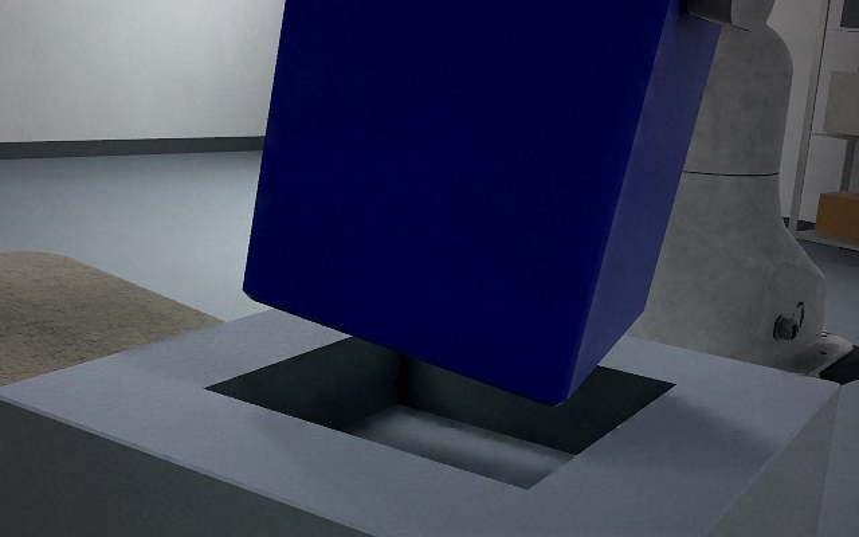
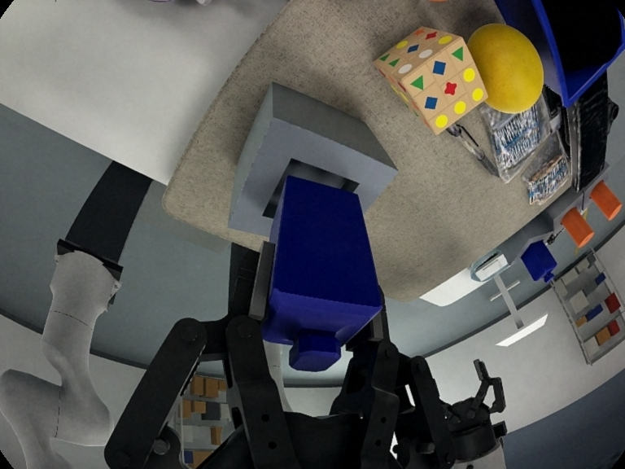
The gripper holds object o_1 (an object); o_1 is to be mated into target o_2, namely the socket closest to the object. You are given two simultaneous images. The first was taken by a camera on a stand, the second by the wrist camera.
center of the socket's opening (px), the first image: (452, 386)
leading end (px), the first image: (457, 306)
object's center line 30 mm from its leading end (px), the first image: (502, 96)
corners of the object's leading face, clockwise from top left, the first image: (236, 296), (384, 230), (644, 313), (560, 413)
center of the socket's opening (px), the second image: (309, 199)
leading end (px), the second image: (312, 212)
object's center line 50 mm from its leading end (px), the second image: (313, 275)
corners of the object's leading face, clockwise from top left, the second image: (287, 173), (358, 193), (332, 243), (270, 229)
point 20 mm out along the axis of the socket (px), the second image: (313, 220)
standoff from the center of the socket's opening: 12 mm
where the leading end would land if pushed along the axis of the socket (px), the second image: (309, 199)
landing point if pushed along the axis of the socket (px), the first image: (450, 385)
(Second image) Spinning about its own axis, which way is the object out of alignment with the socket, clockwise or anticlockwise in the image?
It's out anticlockwise.
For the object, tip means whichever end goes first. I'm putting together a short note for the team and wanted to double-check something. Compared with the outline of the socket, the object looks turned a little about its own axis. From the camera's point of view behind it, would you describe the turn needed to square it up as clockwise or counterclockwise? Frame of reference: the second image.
Clockwise
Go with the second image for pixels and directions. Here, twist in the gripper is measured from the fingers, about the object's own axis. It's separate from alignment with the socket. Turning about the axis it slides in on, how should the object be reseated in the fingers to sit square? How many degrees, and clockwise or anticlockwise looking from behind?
6 degrees clockwise
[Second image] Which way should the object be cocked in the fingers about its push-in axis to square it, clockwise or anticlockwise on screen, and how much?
clockwise, 6°
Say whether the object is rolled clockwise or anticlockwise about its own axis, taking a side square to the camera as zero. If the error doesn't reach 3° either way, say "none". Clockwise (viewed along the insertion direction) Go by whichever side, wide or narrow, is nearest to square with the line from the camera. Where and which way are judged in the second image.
clockwise
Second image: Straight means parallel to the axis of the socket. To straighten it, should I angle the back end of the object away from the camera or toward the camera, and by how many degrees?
Away from the camera, 6 degrees
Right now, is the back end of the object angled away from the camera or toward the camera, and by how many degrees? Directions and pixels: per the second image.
Toward the camera, 6 degrees
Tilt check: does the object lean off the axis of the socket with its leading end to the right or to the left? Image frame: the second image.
right
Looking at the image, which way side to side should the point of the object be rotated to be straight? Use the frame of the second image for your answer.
Left
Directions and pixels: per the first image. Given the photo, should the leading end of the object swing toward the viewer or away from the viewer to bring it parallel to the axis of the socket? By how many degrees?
toward, 6°
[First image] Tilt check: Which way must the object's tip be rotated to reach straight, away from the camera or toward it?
The tip must be rotated 6° toward the camera.
